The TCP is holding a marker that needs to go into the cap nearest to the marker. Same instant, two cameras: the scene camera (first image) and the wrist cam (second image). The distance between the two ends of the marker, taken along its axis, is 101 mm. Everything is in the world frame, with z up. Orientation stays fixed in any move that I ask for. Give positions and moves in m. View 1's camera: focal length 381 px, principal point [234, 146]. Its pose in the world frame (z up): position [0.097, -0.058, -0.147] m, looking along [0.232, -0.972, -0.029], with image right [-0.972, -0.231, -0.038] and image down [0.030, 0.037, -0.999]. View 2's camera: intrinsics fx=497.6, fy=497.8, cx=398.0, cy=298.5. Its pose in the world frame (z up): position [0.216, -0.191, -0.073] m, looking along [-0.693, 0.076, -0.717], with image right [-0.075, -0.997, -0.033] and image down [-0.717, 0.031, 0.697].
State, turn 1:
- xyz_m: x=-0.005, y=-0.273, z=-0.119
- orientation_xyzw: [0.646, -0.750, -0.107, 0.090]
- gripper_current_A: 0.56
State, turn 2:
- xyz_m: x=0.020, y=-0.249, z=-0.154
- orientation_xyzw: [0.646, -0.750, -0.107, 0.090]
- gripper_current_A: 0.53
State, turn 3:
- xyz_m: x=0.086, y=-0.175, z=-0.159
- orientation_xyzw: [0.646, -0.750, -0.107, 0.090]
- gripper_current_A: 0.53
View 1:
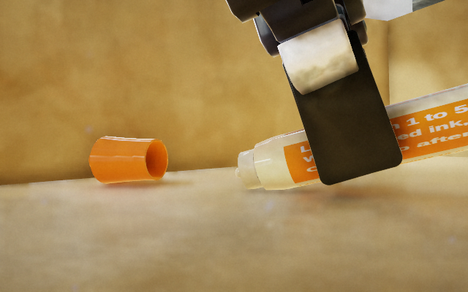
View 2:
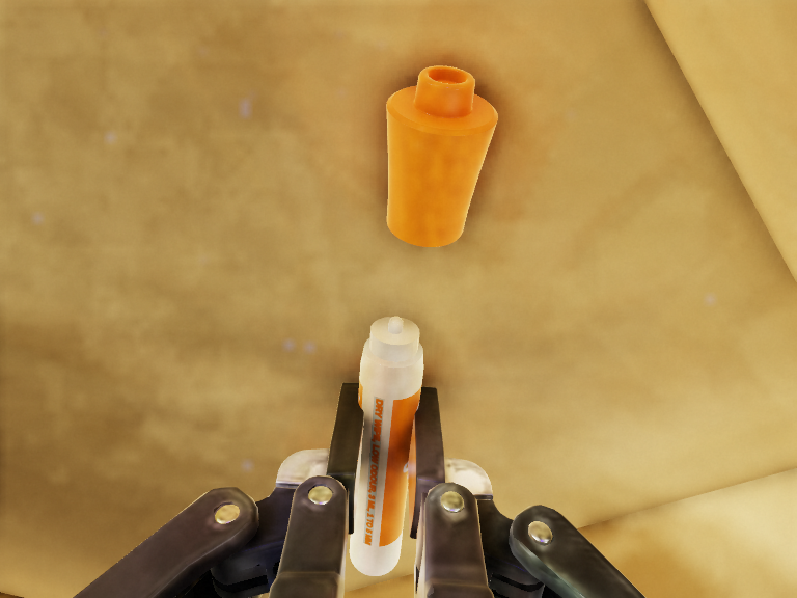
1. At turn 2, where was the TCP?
x=0.020, y=-0.249, z=-0.154
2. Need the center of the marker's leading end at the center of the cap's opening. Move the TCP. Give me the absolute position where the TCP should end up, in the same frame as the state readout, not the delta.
x=0.118, y=-0.183, z=-0.154
